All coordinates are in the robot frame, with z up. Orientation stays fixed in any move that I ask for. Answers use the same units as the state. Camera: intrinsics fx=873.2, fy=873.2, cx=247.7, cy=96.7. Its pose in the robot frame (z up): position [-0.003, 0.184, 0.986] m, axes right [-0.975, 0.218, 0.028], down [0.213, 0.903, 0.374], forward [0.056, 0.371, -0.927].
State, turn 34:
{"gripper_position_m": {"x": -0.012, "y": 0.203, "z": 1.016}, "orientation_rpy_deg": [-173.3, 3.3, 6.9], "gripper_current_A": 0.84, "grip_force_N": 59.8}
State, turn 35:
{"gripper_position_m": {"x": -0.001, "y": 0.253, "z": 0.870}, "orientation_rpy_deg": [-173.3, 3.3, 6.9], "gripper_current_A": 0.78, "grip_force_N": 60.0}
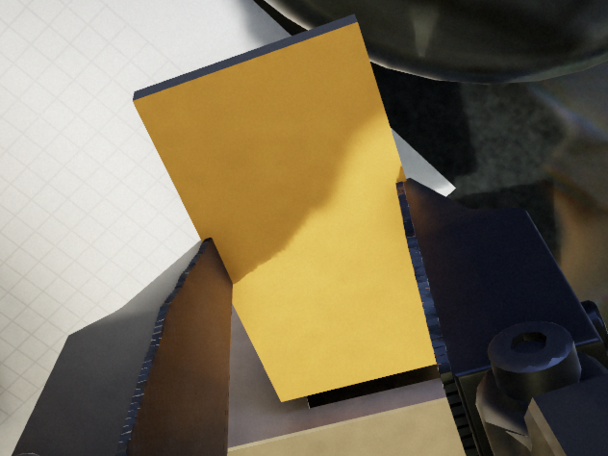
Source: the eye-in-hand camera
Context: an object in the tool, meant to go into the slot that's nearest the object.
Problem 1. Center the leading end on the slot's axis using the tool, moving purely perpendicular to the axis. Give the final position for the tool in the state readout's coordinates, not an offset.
{"x": -0.006, "y": 0.253, "z": 0.868}
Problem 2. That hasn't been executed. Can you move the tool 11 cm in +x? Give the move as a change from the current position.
{"x": 0.110, "y": 0.000, "z": 0.000}
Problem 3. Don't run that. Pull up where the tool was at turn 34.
{"x": -0.012, "y": 0.203, "z": 1.016}
